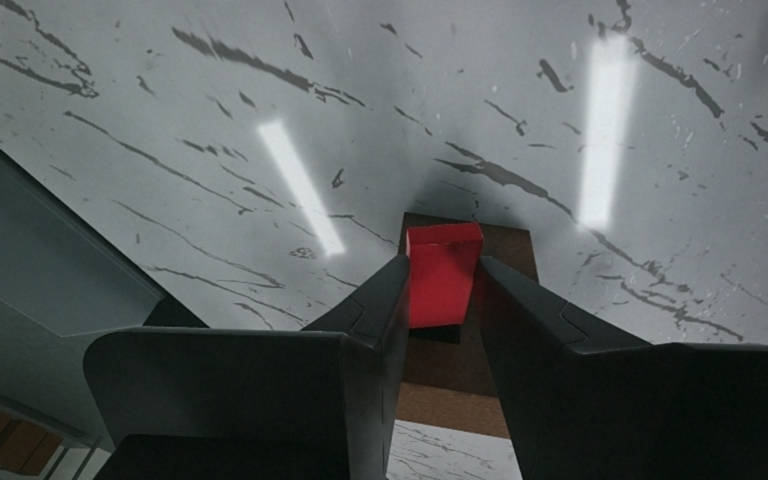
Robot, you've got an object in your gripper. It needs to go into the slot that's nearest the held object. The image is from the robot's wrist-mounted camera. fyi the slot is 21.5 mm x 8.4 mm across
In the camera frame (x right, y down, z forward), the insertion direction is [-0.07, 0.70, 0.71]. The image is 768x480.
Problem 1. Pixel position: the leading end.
(433, 318)
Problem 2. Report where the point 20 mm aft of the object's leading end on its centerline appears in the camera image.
(438, 285)
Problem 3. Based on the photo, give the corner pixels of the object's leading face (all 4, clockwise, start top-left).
(404, 312), (459, 307), (463, 324), (406, 329)
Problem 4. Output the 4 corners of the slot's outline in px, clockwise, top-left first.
(402, 315), (460, 324), (460, 345), (399, 335)
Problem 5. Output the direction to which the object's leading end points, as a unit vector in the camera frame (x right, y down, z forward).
[0.03, 0.67, 0.74]
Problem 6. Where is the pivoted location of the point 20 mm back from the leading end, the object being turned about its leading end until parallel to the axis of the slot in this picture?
(443, 282)
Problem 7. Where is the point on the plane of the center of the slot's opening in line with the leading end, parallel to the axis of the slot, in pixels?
(430, 328)
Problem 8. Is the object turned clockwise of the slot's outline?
No.
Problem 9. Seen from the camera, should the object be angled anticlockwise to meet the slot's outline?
No
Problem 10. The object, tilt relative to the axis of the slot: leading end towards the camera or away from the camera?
away
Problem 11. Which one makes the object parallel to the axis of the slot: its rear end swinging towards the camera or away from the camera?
away
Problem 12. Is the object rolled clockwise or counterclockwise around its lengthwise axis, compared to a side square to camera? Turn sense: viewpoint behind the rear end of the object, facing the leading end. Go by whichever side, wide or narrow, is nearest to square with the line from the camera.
counterclockwise
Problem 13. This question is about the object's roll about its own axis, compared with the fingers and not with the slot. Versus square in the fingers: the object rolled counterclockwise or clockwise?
counterclockwise
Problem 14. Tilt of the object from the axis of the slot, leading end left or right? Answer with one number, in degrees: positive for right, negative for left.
+4
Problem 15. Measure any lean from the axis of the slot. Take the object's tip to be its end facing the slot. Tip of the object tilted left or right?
Right
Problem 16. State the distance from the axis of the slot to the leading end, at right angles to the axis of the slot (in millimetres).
0.6
